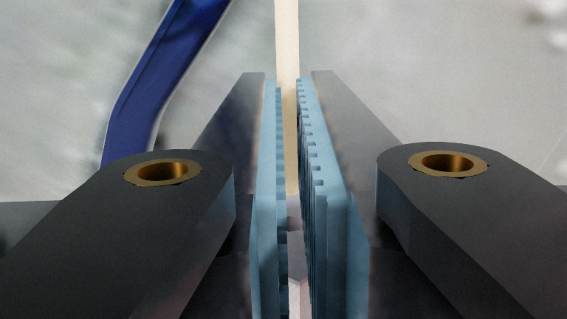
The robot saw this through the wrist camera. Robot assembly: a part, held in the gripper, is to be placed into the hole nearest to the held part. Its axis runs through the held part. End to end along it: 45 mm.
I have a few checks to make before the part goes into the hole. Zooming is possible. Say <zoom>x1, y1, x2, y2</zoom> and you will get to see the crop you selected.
<zoom>170, 30, 410, 270</zoom>
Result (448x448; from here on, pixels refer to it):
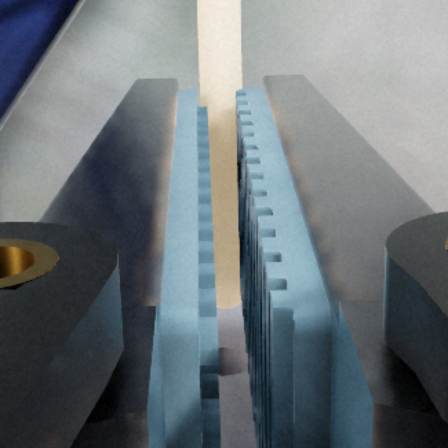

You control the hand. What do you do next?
Tilt the part's tail end 4 degrees closer to the camera, pivoting on its leading end. Move the part 2.7 mm closer to the camera. Then guide it straight in.

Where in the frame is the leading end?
[226, 303]

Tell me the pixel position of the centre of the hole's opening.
[223, 361]

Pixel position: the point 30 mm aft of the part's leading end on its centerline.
[219, 36]

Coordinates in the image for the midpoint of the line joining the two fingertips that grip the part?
[223, 189]

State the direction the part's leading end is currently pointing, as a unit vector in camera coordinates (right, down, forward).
[0.03, 0.95, 0.30]

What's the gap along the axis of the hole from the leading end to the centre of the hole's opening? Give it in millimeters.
5.9 mm

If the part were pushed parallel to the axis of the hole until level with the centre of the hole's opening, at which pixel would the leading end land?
[226, 350]
